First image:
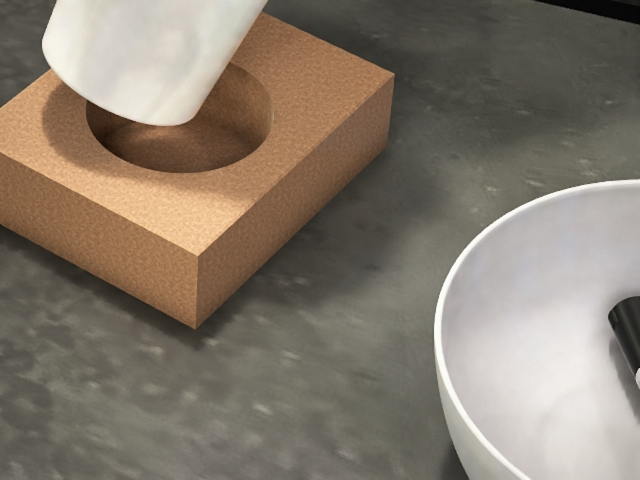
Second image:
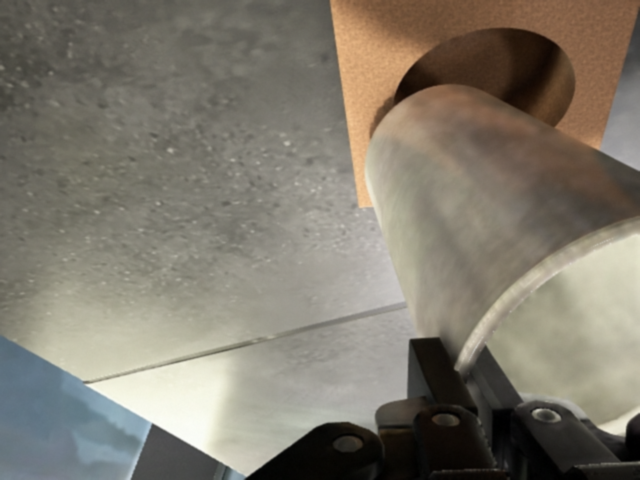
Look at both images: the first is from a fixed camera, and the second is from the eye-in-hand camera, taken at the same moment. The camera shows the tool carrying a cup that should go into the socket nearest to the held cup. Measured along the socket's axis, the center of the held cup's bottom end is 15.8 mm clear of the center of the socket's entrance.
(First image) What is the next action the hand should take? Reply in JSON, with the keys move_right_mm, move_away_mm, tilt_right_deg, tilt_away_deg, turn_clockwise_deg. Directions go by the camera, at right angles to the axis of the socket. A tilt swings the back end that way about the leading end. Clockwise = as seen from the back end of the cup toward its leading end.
{"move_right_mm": 24.1, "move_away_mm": 0.6, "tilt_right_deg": -24, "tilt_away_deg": -13, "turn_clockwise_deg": 0}
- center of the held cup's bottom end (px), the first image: (118, 79)
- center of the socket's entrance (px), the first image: (180, 110)
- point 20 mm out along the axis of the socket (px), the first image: (181, 70)
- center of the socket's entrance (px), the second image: (482, 102)
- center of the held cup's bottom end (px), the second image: (440, 160)
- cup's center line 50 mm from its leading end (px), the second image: (483, 211)
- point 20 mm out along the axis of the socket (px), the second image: (490, 137)
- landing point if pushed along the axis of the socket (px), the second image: (435, 133)
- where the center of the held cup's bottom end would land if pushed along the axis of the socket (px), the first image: (118, 110)

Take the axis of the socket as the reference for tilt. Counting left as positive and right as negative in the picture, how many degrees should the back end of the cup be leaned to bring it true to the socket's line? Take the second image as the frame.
15°

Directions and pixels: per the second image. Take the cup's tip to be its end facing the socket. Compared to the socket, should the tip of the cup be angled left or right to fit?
Right.

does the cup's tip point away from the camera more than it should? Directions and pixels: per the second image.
yes
